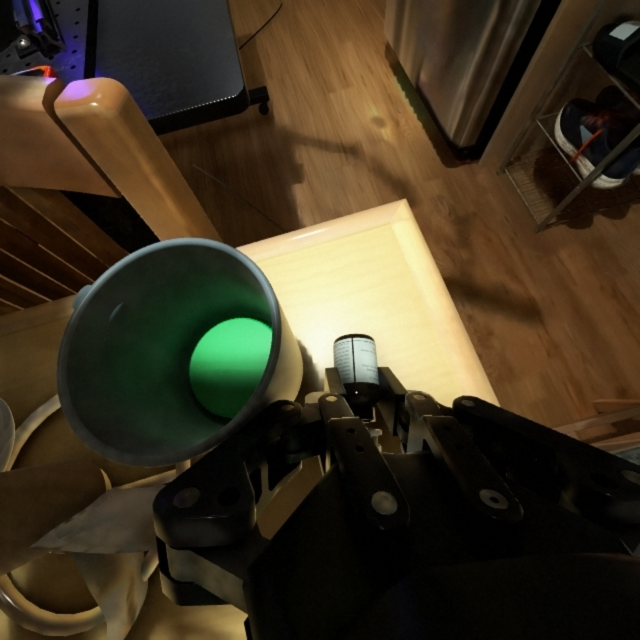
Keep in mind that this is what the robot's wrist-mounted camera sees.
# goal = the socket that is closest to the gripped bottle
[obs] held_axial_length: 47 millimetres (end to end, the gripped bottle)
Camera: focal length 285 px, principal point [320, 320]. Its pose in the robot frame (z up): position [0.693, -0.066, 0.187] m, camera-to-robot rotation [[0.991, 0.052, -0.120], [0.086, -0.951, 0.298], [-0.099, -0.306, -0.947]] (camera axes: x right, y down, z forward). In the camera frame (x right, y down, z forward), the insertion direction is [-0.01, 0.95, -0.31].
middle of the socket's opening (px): [359, 429]
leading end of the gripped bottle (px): [359, 421]
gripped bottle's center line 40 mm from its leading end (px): [354, 351]
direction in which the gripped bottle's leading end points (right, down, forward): [0.01, 0.90, -0.44]
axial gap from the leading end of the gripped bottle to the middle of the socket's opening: 4 mm
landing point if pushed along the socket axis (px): [359, 429]

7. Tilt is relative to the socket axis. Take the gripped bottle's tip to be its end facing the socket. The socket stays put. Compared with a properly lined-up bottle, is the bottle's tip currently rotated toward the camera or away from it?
The tip is rotated 8° toward the camera.

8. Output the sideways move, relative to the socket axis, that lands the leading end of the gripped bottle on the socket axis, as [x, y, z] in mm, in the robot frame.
[0.2, 0.0, -6.9]

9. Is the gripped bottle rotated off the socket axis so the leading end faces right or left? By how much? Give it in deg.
right, 2 degrees

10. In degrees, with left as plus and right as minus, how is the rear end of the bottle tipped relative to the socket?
+2°

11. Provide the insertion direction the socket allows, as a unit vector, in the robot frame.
[0.08, -1.00, 0.01]
